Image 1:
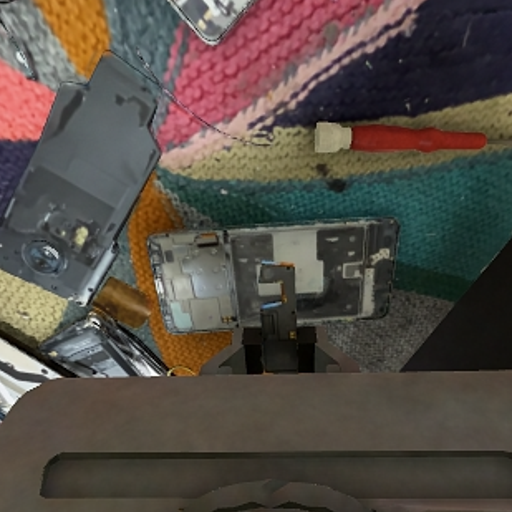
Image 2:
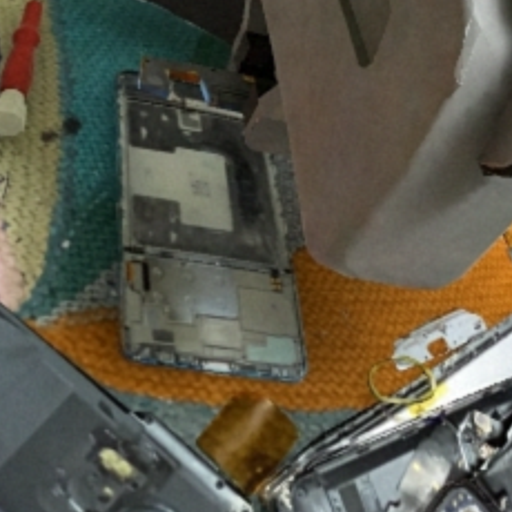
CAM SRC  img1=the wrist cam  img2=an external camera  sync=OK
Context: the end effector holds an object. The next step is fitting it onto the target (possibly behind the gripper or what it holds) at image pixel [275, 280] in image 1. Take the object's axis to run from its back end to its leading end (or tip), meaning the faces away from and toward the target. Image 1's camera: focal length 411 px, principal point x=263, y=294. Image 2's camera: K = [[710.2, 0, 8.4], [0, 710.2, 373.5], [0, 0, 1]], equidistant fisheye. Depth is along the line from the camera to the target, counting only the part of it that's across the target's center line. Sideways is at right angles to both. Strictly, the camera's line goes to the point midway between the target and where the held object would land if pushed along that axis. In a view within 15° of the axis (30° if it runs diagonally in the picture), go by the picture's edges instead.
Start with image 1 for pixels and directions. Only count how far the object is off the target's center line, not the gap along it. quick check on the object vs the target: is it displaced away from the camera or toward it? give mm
toward the camera, 13 mm

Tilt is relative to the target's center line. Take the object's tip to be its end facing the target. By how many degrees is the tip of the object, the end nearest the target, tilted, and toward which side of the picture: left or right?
3° to the right

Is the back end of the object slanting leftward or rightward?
It slants leftward.

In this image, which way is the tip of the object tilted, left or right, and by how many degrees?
Right, 3 degrees
